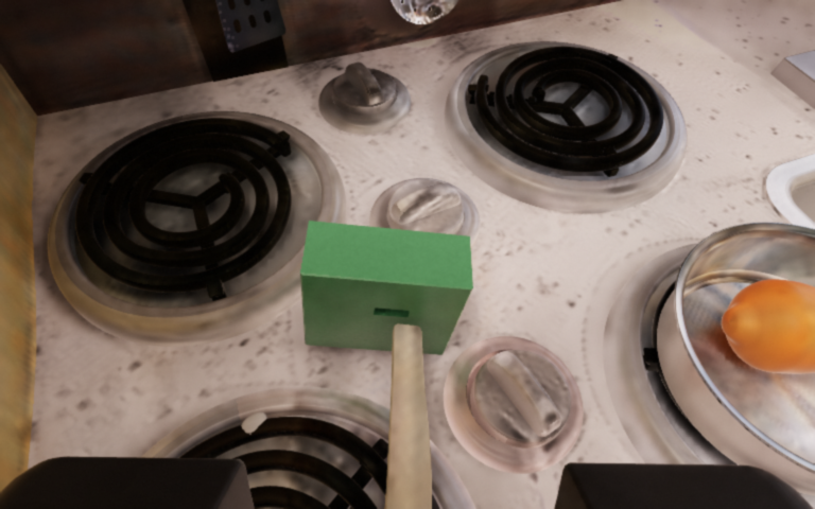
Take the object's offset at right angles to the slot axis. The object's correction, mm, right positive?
-5.9 mm
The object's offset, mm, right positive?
5.9 mm
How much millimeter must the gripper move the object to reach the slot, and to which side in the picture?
5.9 mm to the left
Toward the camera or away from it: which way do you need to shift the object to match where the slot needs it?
Toward
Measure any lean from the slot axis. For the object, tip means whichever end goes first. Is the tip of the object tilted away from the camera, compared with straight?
Yes
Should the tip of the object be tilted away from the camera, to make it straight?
No
